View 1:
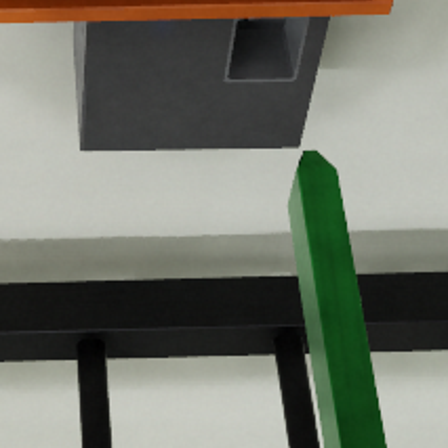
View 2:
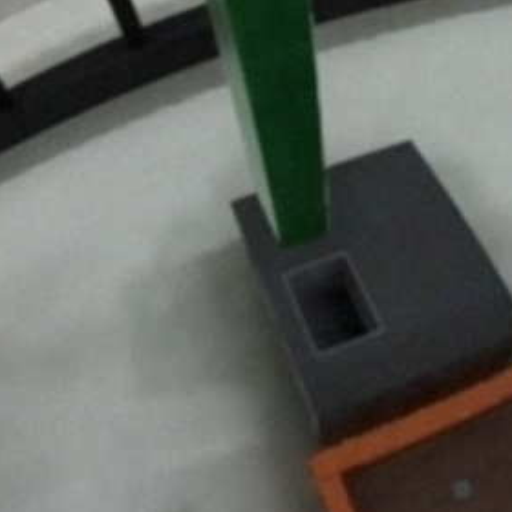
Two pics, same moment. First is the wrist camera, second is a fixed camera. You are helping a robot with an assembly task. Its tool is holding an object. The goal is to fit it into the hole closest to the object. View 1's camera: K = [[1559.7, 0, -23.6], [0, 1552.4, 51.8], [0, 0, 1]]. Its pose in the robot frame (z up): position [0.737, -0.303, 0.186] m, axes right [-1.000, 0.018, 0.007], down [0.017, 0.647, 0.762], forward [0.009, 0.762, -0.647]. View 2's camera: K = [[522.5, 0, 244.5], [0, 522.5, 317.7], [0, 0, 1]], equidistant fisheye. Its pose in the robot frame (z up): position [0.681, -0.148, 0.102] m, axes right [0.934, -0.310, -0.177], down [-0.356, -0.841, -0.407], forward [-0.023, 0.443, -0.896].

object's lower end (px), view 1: (307, 160)
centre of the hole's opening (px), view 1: (265, 49)
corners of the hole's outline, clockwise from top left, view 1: (237, 19), (306, 18), (293, 78), (227, 79)
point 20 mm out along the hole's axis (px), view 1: (282, 150)
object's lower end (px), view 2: (294, 230)
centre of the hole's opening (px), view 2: (331, 301)
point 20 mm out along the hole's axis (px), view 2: (326, 233)
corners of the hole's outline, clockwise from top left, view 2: (285, 276), (344, 254), (380, 328), (317, 353)
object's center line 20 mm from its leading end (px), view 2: (275, 115)
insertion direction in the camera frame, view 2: [0.18, 0.41, 0.90]
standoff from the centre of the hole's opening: 21 mm
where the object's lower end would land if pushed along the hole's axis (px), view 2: (306, 302)
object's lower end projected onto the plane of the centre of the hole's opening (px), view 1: (288, 55)
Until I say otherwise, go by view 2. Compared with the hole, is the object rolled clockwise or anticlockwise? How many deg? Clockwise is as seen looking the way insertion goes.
0 degrees
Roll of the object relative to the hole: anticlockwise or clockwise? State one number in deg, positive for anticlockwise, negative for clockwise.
0
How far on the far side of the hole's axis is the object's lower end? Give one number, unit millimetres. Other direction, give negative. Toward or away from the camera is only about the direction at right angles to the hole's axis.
0
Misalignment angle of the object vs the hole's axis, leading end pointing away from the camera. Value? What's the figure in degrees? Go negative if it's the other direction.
-1
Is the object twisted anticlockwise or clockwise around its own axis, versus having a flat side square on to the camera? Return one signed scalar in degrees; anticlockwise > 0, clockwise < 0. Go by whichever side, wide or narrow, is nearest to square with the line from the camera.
13
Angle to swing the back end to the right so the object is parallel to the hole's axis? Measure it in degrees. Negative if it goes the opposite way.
0
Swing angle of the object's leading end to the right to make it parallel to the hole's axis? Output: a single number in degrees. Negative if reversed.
0
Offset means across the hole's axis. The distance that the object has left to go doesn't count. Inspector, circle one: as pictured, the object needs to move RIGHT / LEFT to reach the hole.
Right
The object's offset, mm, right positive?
-4 mm
